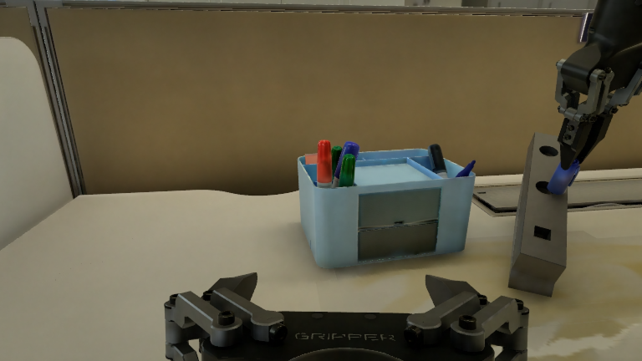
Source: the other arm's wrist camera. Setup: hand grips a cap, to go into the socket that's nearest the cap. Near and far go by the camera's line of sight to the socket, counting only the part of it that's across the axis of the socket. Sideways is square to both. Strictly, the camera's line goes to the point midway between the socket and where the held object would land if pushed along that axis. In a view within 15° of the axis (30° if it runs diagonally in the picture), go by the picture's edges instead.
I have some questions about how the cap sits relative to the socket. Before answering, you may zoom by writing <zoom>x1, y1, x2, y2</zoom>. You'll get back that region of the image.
<zoom>490, 130, 590, 230</zoom>
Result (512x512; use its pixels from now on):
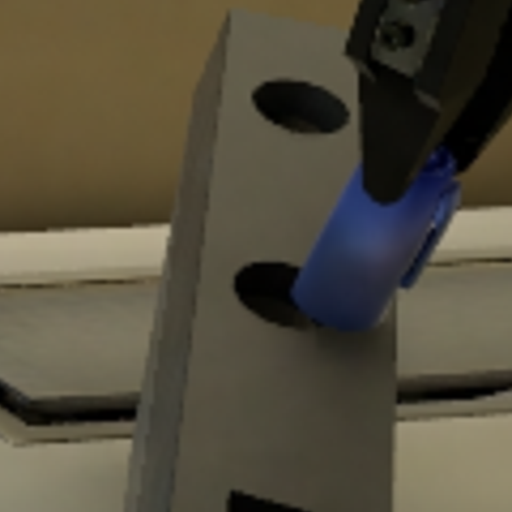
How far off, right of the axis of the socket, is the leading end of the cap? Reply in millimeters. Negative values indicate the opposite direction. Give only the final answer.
9.5
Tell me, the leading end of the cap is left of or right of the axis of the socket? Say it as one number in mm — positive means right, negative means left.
9.5
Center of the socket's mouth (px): [286, 294]
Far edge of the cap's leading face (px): [348, 281]
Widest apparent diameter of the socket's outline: 112 px
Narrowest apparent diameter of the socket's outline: 62 px
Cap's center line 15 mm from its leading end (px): [363, 254]
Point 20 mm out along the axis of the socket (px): [319, 229]
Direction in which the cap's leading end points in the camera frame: [0.05, 0.73, 0.68]
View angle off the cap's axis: 52.3°
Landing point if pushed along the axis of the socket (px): [332, 312]
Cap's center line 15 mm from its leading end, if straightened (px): [362, 255]
